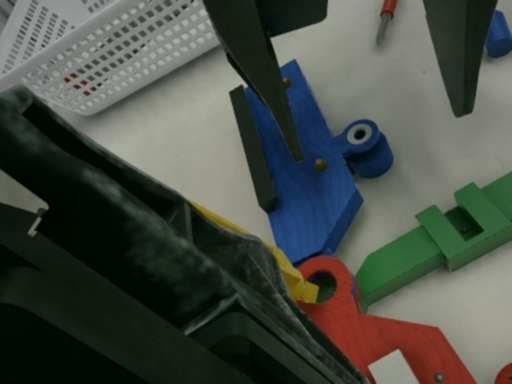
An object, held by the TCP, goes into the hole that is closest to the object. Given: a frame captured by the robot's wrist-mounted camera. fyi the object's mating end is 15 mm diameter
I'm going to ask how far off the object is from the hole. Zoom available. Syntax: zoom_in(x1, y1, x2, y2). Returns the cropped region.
zoom_in(260, 250, 370, 360)
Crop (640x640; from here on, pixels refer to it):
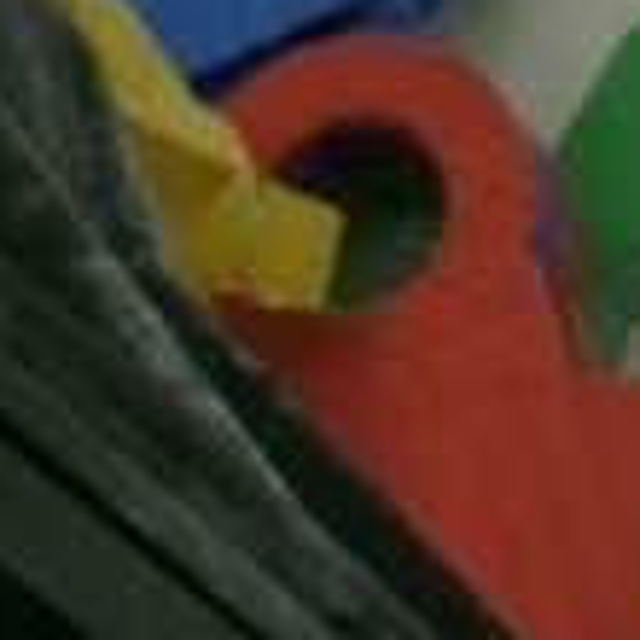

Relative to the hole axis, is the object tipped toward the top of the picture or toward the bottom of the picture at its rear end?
Down

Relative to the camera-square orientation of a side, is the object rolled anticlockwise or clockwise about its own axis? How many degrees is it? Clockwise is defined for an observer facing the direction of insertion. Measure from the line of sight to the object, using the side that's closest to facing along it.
9 degrees anticlockwise

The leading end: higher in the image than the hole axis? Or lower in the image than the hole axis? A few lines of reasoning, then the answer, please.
Leading end at (272, 256), hole at (347, 209)
Gap along the axis ≈ 10.3 mm
Pushed straight in, it lands at (316, 292)
Its miss has a component of 76.9 px toward the bottom of the picture
Scale that way ≈ 10.34 px/mm
Offset = 76.9 / 10.34 = 7.4 mm
Answer: Lower

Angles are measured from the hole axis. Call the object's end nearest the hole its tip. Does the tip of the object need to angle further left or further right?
Further left

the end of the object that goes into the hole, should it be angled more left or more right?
left
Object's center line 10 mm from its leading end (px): (217, 231)
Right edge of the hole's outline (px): (445, 189)
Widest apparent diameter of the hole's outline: 204 px
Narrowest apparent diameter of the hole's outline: 183 px
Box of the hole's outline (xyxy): [253, 112, 445, 309]
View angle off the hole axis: 29 degrees
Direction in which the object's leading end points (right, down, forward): [0.56, 0.38, 0.73]
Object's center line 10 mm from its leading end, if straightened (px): (228, 217)
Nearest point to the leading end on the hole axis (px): (305, 169)
